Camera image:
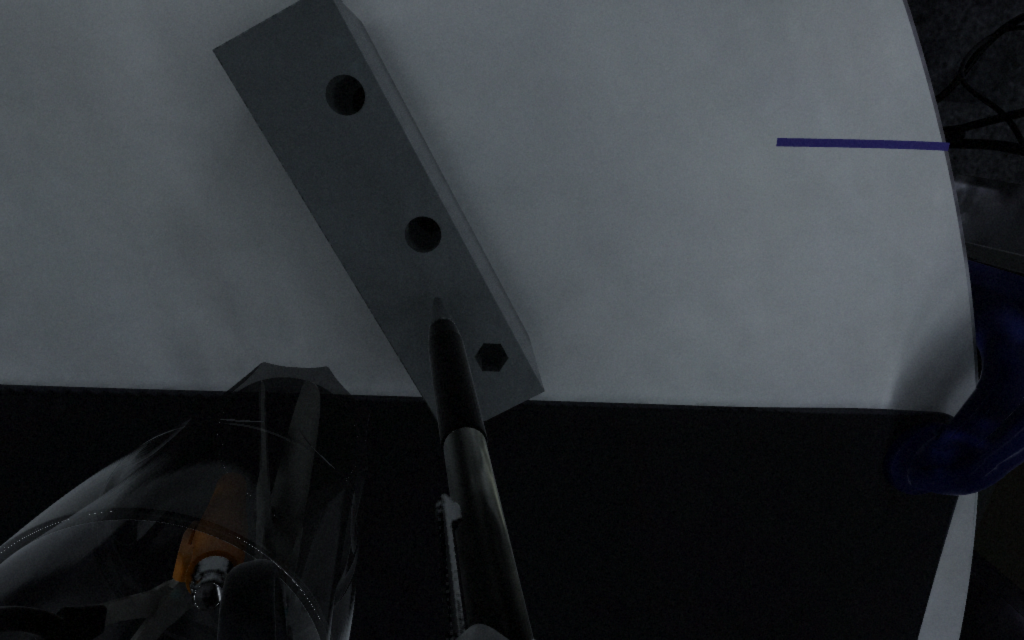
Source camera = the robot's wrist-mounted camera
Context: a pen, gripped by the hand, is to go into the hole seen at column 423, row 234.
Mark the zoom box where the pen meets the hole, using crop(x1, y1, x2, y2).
crop(360, 150, 650, 440)
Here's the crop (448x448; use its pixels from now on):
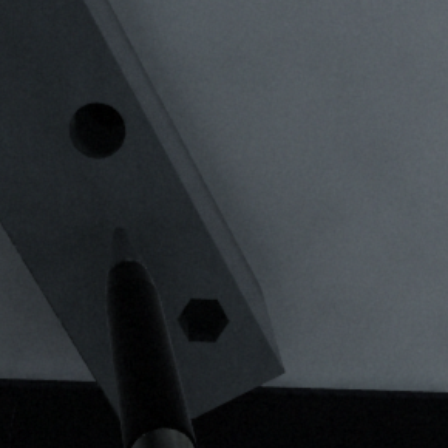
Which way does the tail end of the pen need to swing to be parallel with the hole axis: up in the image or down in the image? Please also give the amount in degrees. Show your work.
Leading end at (119, 232)
50 mm back along its center line: (146, 376)
If it were straight, that would be at (99, 327)
The difference has a component of 52.4 px down in the image
At about 7.02 px/mm, that's 52.4 / 7.02 = 7.5 mm
Its tail end leans asin(7.5 / 50) = 9° that way, so its leading end points up in the image
=> up, 9°
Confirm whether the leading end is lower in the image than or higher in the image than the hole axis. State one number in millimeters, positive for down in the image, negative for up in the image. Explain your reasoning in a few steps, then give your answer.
Leading end at (119, 232), hole at (97, 130)
Gap along the axis ≈ 3.9 mm
Pushed straight in, it lands at (120, 227)
Its miss has a component of 96.9 px down in the image
Scale that way ≈ 5.44 px/mm
Offset = 96.9 / 5.44 = 17.8 mm
=> 17.8
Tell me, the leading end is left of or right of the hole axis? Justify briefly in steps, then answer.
Leading end at (119, 232), hole at (97, 130)
Gap along the axis ≈ 3.9 mm
Pushed straight in, it lands at (120, 227)
Its miss has a component of 19.4 px right
Scale that way ≈ 5.56 px/mm
Offset = 19.4 / 5.56 = 3.5 mm
=> right
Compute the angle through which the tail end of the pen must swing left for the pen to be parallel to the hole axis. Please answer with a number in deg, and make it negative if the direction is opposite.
7
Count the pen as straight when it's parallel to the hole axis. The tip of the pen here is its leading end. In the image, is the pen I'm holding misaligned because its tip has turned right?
No
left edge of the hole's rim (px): (69, 131)
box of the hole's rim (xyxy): [69, 102, 125, 158]
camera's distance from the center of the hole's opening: 18.0 cm
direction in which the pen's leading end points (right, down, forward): [-0.18, -0.42, 0.89]
